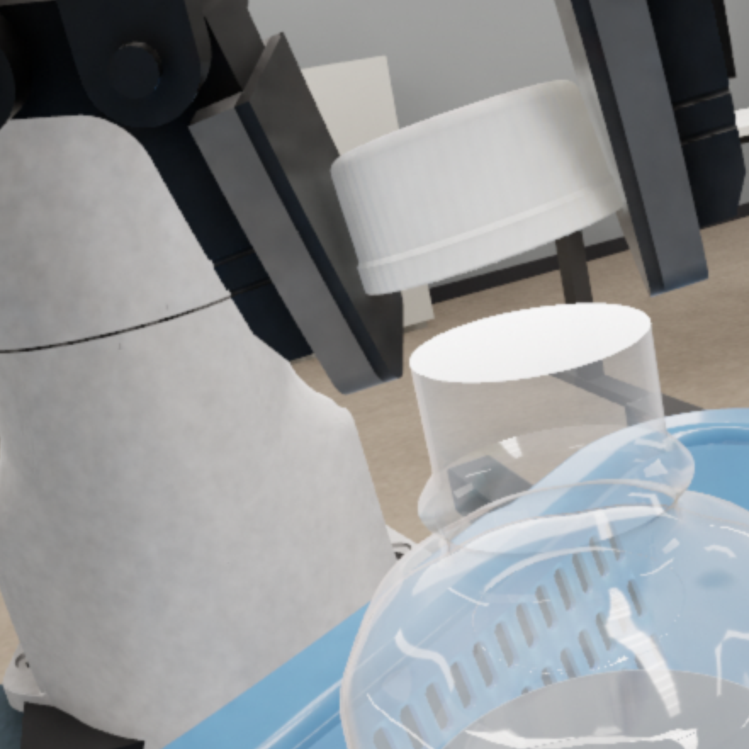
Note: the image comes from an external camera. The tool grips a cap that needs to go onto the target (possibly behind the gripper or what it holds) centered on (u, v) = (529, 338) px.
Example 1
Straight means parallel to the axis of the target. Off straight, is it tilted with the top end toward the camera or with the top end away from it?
Top away
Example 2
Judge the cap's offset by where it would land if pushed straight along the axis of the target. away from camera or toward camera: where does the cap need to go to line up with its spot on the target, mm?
toward camera, 10.4 mm
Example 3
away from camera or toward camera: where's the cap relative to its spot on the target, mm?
away from camera, 10.4 mm
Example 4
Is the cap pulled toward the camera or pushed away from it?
pushed
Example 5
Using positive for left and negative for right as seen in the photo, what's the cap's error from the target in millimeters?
+1.9 mm
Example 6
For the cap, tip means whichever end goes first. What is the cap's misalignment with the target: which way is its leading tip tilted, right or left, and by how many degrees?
Right, 9 degrees
